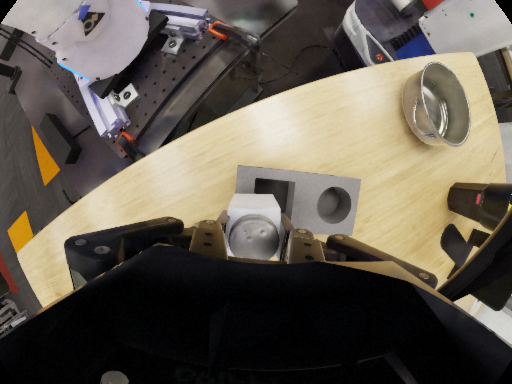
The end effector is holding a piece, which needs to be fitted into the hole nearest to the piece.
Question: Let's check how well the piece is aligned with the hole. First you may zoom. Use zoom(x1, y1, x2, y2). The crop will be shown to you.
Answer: zoom(160, 150, 320, 310)
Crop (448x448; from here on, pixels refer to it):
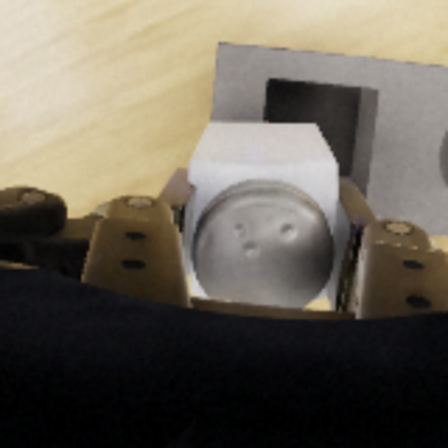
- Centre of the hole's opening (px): [317, 140]
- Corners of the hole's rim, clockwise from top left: [267, 77], [379, 89], [365, 200], [256, 191]
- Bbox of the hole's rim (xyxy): [256, 77, 379, 200]
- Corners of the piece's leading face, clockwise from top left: [207, 121], [317, 123], [313, 228], [208, 227]
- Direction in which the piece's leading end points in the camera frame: [-0.01, -0.16, 0.99]
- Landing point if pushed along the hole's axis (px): [261, 168]

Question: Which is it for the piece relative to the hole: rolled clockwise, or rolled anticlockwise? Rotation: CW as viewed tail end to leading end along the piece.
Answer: Anticlockwise

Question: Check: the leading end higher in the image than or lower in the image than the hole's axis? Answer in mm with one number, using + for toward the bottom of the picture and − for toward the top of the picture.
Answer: 9.4

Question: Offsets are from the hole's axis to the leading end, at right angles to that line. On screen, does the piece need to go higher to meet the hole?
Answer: Yes

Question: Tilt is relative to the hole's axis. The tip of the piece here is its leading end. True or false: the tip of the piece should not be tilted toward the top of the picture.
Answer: True

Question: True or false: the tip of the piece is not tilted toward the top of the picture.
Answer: False

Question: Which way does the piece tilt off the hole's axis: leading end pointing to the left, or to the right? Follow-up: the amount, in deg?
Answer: 0°

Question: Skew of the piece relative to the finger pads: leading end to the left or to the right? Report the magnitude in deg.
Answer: 1° left

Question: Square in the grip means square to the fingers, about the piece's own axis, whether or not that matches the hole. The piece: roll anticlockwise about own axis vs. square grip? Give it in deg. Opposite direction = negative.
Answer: 6
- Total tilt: 2°
